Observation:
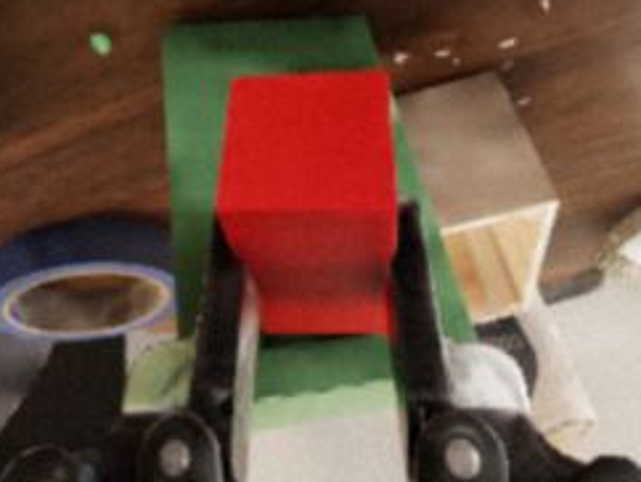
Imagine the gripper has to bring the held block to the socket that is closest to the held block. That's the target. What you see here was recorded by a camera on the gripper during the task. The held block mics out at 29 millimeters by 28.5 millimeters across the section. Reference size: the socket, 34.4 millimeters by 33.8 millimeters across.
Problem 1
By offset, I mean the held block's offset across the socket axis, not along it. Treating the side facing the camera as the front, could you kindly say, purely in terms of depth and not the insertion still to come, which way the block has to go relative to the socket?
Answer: Toward the back
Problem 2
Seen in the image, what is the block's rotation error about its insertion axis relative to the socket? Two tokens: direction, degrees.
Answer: clockwise 12
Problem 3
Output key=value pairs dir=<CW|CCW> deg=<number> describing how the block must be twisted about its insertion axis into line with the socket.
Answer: dir=CCW deg=12
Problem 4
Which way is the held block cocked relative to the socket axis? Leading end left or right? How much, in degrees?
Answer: right, 10°
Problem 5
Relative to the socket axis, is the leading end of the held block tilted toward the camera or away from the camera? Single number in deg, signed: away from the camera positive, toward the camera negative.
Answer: 4
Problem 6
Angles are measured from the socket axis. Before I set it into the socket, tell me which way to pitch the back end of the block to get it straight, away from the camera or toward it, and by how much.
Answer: Away from the camera by 4°
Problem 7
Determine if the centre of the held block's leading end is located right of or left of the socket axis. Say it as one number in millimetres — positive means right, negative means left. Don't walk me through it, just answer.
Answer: 2
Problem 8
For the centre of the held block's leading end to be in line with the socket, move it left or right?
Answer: left
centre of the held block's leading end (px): [326, 274]
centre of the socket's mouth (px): [318, 273]
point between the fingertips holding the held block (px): [318, 220]
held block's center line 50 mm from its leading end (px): [311, 163]
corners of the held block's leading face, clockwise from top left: [270, 221], [383, 220], [391, 335], [263, 334]
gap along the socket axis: 9 mm
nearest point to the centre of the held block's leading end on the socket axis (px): [323, 257]
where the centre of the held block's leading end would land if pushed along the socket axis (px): [321, 289]
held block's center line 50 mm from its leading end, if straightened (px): [362, 160]
